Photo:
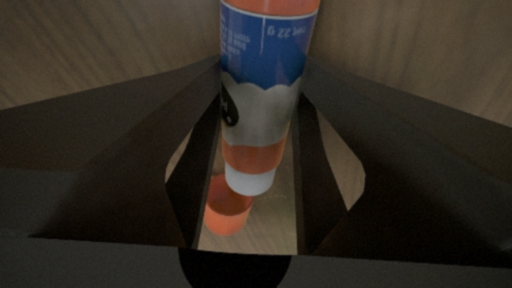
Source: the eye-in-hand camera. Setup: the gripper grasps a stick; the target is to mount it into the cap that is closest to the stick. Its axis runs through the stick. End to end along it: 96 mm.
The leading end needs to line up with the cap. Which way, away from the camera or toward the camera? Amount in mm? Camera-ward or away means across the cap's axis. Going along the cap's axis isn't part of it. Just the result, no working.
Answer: toward, 2.4 mm
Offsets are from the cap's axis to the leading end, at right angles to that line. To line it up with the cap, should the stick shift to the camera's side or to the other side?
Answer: the camera's side
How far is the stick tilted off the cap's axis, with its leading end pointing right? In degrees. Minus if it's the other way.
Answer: 5
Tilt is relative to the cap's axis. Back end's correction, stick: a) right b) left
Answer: a
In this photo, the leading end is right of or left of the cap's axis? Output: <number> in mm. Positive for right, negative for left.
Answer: 8.4
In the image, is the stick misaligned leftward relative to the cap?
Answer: No
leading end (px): [249, 175]
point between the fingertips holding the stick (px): [260, 70]
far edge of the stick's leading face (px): [252, 157]
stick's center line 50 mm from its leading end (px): [259, 90]
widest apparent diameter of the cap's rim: 47 px
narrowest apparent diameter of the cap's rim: 40 px
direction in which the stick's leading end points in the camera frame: [-0.09, 0.70, 0.71]
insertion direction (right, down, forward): [-0.17, 0.69, 0.70]
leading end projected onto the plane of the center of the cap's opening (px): [245, 192]
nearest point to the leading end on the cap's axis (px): [232, 175]
